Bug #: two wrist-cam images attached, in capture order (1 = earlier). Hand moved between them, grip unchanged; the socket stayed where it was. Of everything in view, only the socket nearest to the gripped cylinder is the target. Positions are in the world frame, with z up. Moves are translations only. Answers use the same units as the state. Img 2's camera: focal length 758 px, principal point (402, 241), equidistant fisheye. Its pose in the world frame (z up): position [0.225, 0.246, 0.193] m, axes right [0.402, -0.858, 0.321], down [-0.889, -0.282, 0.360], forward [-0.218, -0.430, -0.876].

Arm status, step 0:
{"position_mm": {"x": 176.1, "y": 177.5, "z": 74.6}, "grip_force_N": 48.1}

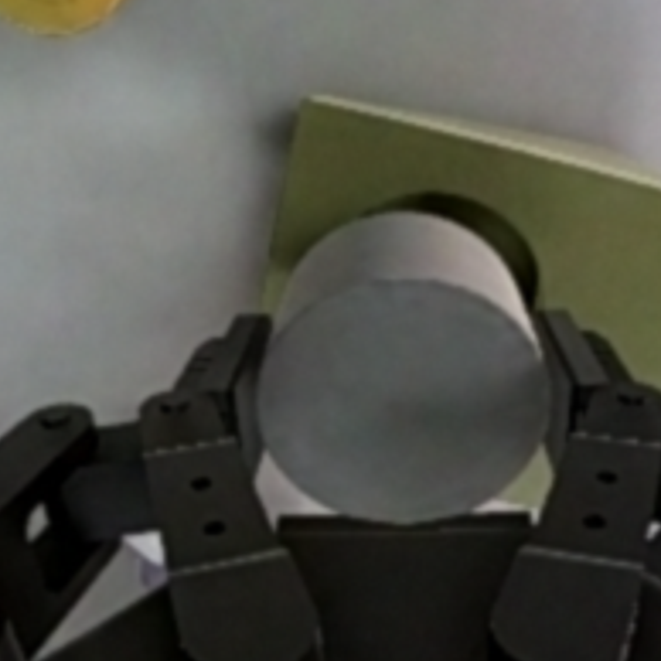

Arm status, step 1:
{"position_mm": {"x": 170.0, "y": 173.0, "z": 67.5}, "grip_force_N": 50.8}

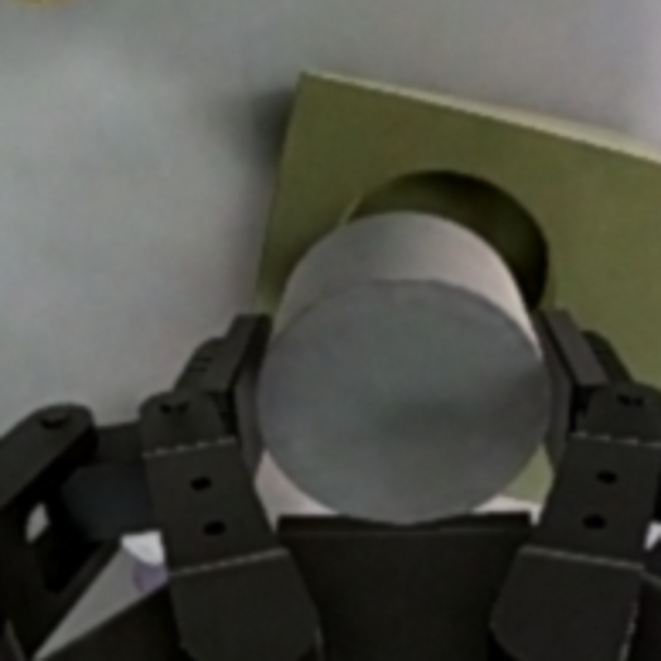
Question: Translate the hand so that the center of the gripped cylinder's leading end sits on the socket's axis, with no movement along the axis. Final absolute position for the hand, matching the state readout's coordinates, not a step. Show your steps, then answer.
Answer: Now at {"x": 170.0, "y": 173.0, "z": 67.5}
Move by {"x": 9.6, "y": -3.9, "z": 1.9}
x: 170.0 + 9.6 = 179.6
y: 173.0 - 3.9 = 169.1
z: 67.5 + 1.9 = 69.4
Final answer: {"x": 179.6, "y": 169.1, "z": 69.4}
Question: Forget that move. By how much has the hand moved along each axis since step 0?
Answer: {"x": -6.1, "y": -4.5, "z": -7.1}
